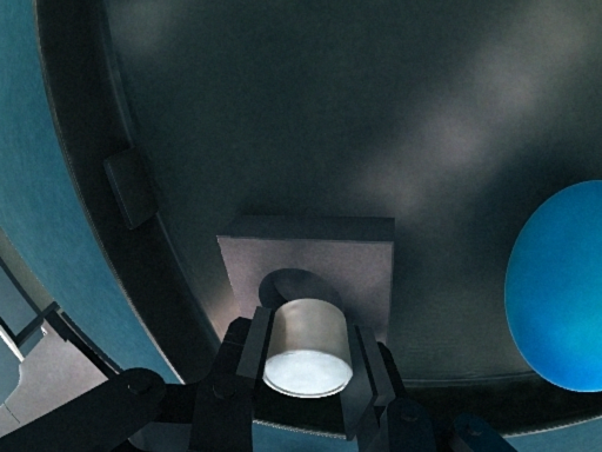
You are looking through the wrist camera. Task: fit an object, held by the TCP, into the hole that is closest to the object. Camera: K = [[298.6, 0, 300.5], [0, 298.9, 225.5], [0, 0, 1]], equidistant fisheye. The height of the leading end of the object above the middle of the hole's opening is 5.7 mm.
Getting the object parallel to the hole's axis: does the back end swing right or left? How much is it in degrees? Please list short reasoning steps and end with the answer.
Leading end at [309, 323]
20 mm back along its center line: [306, 367]
If it were straight, that would be at [293, 365]
The difference has a component of 13.2 px right
At about 3.01 px/mm, that's 13.2 / 3.01 = 4.4 mm
Its back end leans asin(4.4 / 20) = 13° that way, so its leading end points left
Answer: left, 13°

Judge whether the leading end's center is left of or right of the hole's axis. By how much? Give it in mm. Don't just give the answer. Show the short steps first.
Leading end at [309, 323], hole at [299, 304]
Gap along the axis ≈ 5.7 mm
Pushed straight in, it lands at [313, 313]
Its miss has a component of 15.9 px right
Scale that way ≈ 2.57 px/mm
Offset = 15.9 / 2.57 = 6.2 mm
Answer: right, 6.2 mm

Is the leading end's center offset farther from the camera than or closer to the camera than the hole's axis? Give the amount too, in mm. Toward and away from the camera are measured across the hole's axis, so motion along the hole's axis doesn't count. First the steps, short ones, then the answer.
Leading end at [309, 323], hole at [299, 304]
Gap along the axis ≈ 5.7 mm
Pushed straight in, it lands at [313, 313]
Its miss has a component of 3.9 px farther from the camera
Scale that way ≈ 1.75 px/mm
Offset = 3.9 / 1.75 = 2.2 mm
Answer: farther, 2.2 mm

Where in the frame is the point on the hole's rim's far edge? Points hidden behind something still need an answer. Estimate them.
[290, 329]

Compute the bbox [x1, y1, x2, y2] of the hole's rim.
[258, 268, 343, 334]

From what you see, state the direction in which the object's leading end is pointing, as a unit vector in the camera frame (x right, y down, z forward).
[0.06, -0.49, 0.87]

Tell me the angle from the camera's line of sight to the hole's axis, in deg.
47°

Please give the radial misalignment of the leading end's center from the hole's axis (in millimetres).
6.6 mm
